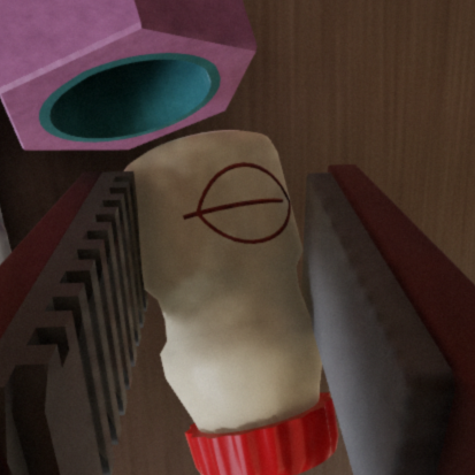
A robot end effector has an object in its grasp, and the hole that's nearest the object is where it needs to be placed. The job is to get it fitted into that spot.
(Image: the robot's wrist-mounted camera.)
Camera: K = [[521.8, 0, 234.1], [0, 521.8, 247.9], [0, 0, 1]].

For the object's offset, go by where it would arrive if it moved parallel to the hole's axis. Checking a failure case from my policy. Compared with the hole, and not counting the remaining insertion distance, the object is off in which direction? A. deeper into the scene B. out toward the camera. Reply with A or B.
B
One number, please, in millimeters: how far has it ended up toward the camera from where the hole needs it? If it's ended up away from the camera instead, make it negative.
+0.7 mm
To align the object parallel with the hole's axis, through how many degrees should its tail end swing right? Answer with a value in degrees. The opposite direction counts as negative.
3.2
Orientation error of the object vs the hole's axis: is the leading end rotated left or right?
right
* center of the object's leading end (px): x=196, y=155
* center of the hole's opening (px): x=133, y=103
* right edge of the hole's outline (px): x=212, y=81
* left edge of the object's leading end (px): x=121, y=172
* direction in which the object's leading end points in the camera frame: [-0.24, -0.97, 0.11]
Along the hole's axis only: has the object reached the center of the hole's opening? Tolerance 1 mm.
no
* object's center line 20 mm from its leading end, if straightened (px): x=236, y=285
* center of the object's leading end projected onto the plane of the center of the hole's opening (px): x=176, y=89
